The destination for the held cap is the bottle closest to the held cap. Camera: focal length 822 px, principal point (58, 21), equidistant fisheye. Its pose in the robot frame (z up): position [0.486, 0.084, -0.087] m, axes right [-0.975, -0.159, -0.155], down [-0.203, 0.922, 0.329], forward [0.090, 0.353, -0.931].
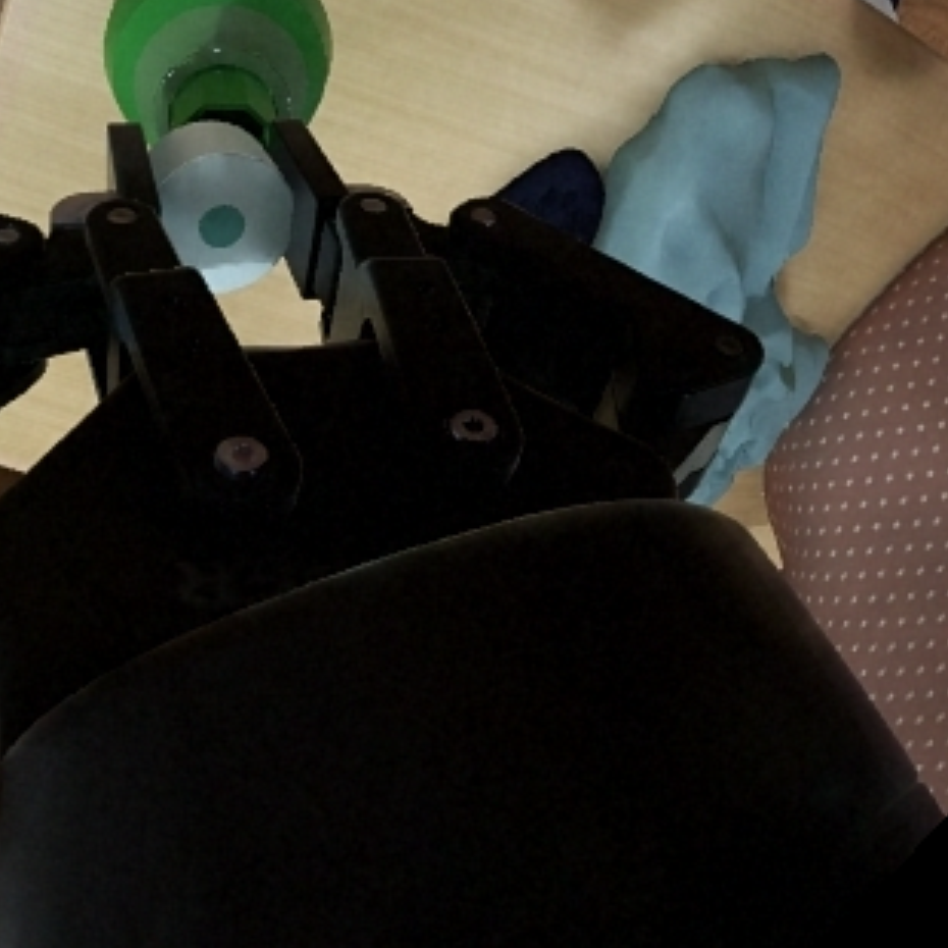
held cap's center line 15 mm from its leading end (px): (216, 214)
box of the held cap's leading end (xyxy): [134, 120, 271, 248]
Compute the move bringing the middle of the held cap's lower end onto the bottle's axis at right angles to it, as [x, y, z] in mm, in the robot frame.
[-3.2, -6.0, 0.0]
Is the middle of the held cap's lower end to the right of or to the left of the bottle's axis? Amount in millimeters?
4.7 mm left
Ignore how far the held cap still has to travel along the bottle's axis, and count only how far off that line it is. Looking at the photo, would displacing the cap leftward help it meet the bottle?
No
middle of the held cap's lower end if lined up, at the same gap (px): (225, 165)
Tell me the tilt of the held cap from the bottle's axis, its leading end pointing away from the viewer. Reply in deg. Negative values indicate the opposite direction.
8
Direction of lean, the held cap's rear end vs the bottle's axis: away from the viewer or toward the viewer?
toward
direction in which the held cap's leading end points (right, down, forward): [0.00, -0.19, 0.98]
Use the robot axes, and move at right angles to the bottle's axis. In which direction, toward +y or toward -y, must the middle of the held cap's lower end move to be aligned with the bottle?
-y
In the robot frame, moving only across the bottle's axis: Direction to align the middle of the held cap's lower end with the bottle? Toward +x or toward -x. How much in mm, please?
3.2 mm -x
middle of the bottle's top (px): (224, 152)
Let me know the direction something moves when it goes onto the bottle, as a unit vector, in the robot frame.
[0.00, 0.00, -1.00]
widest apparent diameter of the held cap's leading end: 140 px
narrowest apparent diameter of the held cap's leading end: 125 px
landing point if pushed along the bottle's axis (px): (203, 172)
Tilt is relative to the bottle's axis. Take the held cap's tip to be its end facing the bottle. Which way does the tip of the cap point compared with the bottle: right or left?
Left
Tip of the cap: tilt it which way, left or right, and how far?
10° to the right
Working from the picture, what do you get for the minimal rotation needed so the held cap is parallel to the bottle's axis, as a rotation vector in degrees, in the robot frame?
[-10, 7, 0]
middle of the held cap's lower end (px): (203, 186)
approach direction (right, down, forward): [0.15, -0.33, 0.93]
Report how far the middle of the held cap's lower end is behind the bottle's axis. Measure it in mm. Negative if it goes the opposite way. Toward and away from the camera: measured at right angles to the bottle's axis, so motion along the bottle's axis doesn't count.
4.9
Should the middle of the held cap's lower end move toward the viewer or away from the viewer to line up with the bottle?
toward
